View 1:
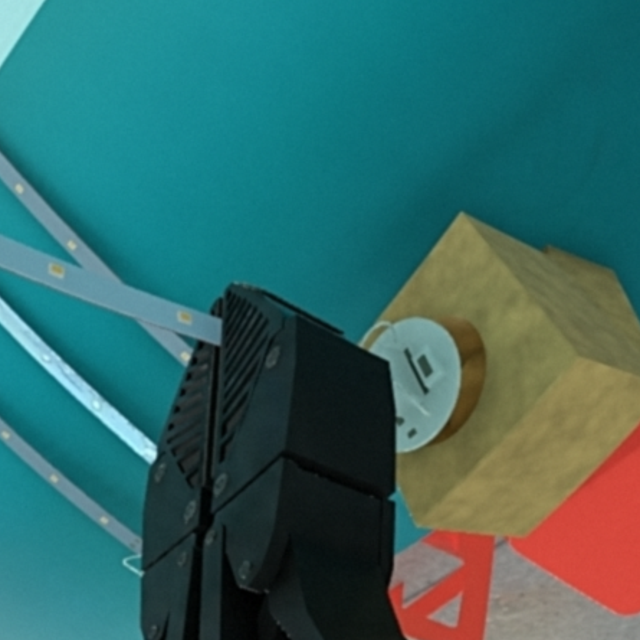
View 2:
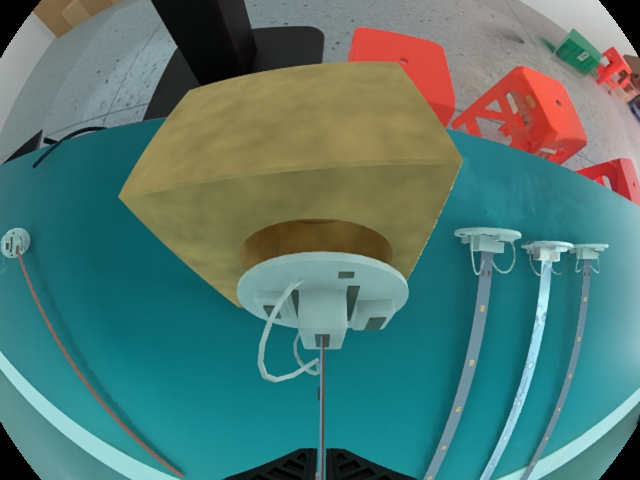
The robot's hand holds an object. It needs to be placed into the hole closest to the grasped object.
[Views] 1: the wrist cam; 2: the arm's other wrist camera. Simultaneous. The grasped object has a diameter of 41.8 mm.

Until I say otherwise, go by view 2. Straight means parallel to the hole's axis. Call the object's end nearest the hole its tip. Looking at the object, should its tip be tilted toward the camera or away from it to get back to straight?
toward
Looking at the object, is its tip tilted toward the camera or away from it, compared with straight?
away
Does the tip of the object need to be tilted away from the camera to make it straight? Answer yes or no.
no
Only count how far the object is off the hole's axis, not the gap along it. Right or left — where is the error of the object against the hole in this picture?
Right
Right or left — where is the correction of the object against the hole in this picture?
Left
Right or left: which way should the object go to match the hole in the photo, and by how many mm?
Left, 1.6 mm
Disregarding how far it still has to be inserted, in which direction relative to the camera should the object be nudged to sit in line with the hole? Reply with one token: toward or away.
away
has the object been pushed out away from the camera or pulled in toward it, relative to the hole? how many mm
pulled in toward the camera, 4.2 mm
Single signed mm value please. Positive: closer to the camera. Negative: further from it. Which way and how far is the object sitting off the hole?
4.2
